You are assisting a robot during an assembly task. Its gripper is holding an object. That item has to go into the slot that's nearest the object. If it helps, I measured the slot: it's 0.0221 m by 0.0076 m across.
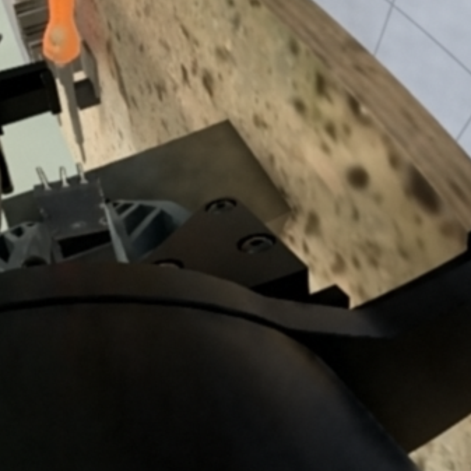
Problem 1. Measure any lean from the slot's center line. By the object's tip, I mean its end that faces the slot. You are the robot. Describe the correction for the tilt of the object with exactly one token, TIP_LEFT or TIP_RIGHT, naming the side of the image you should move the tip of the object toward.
TIP_LEFT
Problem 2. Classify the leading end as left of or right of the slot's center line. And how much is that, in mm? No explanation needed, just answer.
left, 1.9 mm
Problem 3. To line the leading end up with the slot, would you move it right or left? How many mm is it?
right, 1.9 mm
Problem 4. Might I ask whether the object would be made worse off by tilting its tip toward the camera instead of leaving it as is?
Yes
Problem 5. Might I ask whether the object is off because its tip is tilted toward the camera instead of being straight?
Yes
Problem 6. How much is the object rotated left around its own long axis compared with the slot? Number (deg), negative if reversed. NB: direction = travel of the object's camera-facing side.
12.1
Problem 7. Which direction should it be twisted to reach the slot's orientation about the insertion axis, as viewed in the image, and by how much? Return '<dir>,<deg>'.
counterclockwise,12.1
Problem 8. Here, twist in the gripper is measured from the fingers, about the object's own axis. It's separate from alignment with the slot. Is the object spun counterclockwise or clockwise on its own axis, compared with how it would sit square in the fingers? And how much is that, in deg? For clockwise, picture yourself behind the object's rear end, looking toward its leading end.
clockwise, 1.9°
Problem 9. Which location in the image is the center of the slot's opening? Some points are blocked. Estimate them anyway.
(89, 239)
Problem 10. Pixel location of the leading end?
(81, 228)
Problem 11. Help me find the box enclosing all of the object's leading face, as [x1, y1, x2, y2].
[52, 217, 111, 240]
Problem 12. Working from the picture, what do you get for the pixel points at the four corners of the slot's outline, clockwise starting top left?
(56, 240), (115, 220), (122, 237), (63, 259)
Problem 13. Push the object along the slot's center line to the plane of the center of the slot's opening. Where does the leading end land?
(84, 240)
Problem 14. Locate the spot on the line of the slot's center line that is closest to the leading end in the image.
(86, 227)
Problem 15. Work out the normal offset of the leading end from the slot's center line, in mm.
1.9 mm
